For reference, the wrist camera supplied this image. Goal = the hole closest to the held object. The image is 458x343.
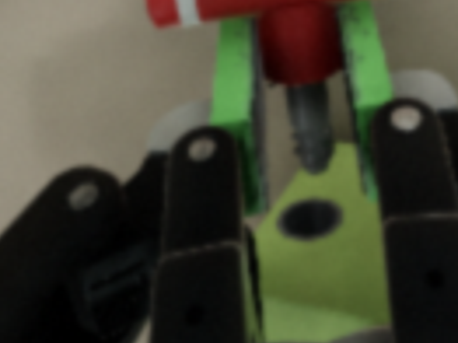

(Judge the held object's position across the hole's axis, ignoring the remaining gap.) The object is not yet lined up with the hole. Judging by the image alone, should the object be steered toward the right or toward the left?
Toward the left
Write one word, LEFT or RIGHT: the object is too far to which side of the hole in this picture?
RIGHT
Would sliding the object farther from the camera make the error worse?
No
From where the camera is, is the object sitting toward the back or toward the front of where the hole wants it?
front
